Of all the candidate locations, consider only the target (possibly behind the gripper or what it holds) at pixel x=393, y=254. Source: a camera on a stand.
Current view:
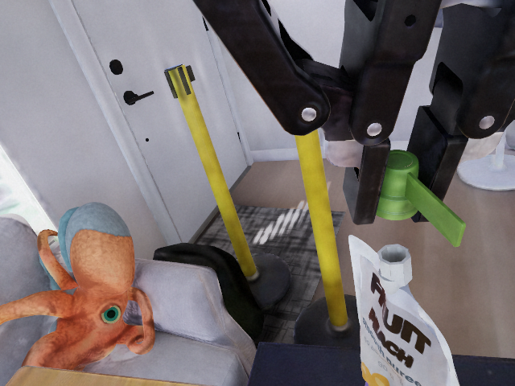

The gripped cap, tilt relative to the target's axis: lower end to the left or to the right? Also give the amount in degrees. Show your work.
Lower end at (392, 204)
20 mm back along its center line: (397, 159)
If it were straight, that would be at (388, 156)
The difference has a component of 9.1 px to the right
At about 3.16 px/mm, that's 9.1 / 3.16 = 2.9 mm
Its top leans asin(2.9 / 20) = 8° that way, so its lower end points to the left
Answer: Left, 8°
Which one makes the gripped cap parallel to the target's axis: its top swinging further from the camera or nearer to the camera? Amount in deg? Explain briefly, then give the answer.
If it were straight, the gripped cap would be seen about 55° from end-on
It's seen about 50° from end-on
Its top leans 55 - 50 = 5° nearer to the camera, so its lower end points further from the camera
Answer: Further, 5°
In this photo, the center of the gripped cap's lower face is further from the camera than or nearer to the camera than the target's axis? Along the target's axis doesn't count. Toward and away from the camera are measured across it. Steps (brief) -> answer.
Lower end at (392, 204), target at (393, 254)
Gap along the axis ≈ 23.2 mm
Pushed straight on, it lands at (396, 251)
Its miss has a component of 2.2 px further from the camera
Scale that way ≈ 1.7 px/mm
Offset = 2.2 / 1.7 = 1.3 mm
Answer: Further
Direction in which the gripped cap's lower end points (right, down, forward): [0.14, 0.78, 0.61]
